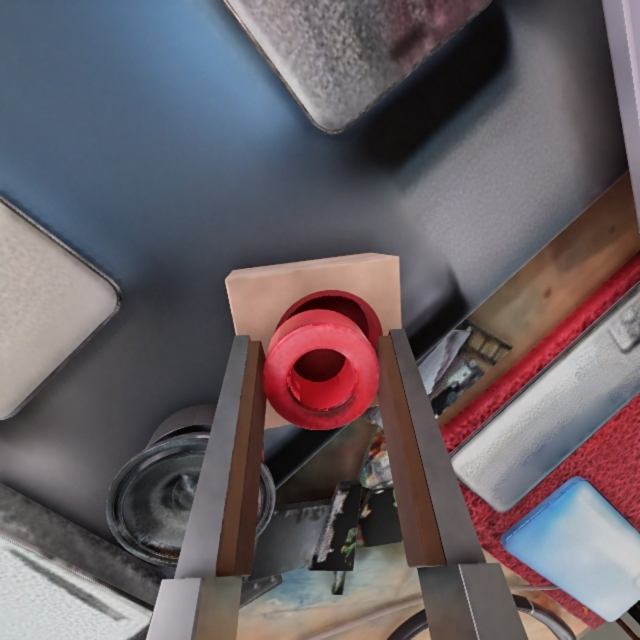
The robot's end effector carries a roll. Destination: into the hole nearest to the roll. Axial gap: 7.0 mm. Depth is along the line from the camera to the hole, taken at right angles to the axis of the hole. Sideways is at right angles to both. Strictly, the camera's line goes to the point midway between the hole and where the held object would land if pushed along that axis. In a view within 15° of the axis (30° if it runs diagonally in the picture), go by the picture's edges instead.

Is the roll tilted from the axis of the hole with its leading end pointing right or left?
right

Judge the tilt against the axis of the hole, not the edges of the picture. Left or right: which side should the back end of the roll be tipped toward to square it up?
Right

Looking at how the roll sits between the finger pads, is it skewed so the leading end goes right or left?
left

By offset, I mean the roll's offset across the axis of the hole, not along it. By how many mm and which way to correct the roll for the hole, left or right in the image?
5 mm right

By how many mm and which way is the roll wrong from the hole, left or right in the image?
5 mm left
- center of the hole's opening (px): [329, 345]
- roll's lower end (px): [318, 357]
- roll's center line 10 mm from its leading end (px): [321, 371]
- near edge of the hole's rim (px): [305, 302]
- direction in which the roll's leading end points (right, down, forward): [-0.07, -0.27, 0.96]
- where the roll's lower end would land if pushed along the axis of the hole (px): [314, 349]
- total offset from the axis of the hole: 5 mm
